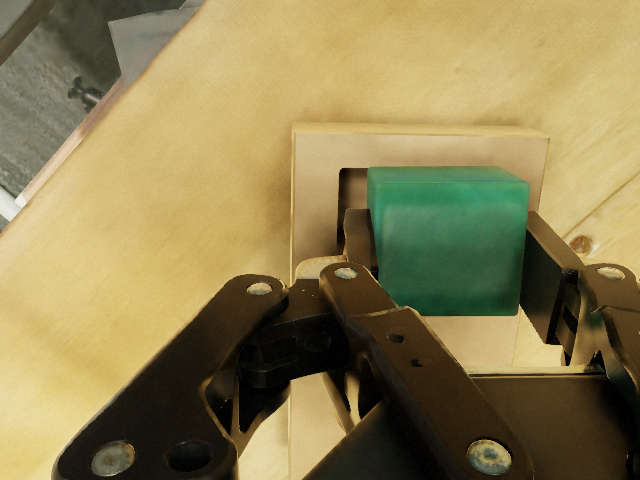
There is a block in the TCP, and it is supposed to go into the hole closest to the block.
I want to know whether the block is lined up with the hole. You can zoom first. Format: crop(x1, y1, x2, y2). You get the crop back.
crop(260, 40, 560, 340)
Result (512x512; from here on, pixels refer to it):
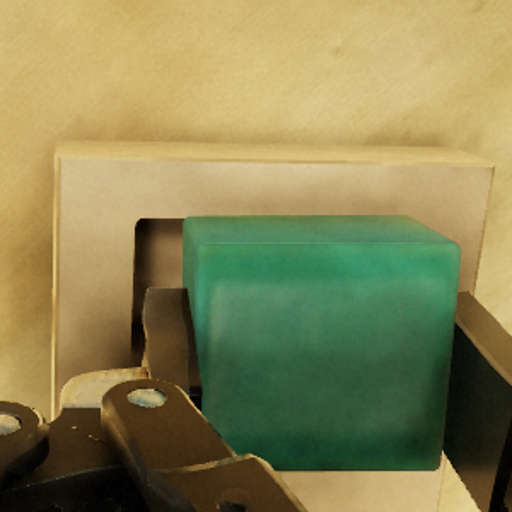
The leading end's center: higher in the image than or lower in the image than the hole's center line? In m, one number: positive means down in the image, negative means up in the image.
-0.003
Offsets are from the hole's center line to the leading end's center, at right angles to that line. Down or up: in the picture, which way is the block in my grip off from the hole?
up
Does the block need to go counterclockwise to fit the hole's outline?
No
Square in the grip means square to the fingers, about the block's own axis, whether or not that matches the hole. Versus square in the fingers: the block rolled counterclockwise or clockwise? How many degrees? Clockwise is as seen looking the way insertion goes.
0 degrees
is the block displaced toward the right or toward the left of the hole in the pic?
toward the right
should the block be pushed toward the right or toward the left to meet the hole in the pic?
toward the left
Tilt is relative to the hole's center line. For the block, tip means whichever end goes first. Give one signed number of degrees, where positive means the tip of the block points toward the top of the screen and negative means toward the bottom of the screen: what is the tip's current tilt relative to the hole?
-3
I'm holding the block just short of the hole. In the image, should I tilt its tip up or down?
Up
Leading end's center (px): [291, 317]
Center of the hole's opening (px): [243, 324]
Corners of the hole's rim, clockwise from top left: [135, 217], [367, 220], [342, 421], [127, 421]
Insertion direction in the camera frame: [-0.07, -0.34, 0.94]
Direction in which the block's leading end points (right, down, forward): [-0.01, -0.28, 0.96]
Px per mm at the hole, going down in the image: 5.2
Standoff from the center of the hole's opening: 0.005 m
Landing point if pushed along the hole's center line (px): [285, 309]
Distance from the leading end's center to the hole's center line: 0.008 m
